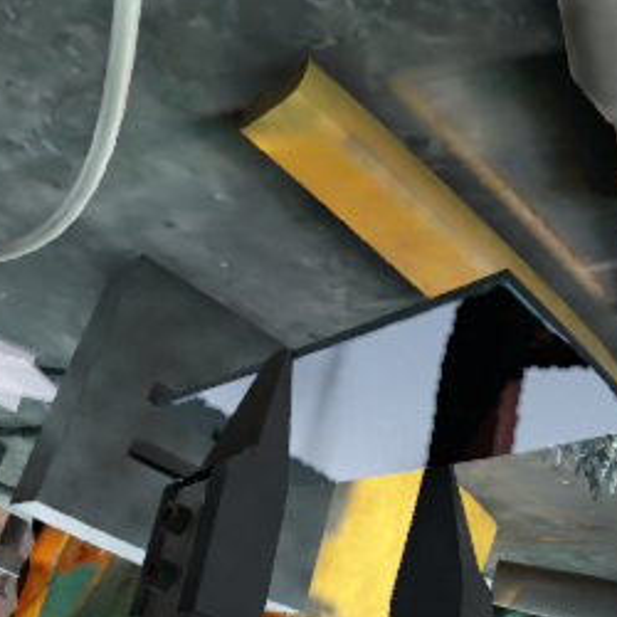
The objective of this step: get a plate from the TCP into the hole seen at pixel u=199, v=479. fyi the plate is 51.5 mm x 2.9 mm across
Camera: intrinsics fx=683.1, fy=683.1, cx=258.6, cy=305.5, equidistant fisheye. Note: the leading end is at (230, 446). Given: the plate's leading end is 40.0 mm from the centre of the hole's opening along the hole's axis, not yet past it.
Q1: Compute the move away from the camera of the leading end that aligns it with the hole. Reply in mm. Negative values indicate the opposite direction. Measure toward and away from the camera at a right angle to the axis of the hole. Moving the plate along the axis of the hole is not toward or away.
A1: 12
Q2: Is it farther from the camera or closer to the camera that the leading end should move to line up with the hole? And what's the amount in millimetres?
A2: Farther, 12 mm
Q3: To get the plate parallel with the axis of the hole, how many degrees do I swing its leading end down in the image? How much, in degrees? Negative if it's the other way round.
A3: 1
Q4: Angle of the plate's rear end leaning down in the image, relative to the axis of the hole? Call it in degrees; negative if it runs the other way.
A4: 1
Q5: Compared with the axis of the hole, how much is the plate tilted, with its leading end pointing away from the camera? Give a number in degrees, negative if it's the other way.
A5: 0
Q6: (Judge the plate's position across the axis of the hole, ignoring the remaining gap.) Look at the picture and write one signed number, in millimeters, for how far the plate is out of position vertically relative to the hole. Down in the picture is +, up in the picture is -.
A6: -8 mm
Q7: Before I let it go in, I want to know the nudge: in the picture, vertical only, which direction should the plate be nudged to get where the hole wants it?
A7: Down
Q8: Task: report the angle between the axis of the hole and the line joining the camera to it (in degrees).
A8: 32°
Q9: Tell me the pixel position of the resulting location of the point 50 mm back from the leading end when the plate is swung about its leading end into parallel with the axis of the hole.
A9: (352, 416)
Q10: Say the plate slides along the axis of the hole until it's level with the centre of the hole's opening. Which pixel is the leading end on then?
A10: (163, 461)
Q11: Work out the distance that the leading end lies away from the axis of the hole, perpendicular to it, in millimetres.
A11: 15 mm
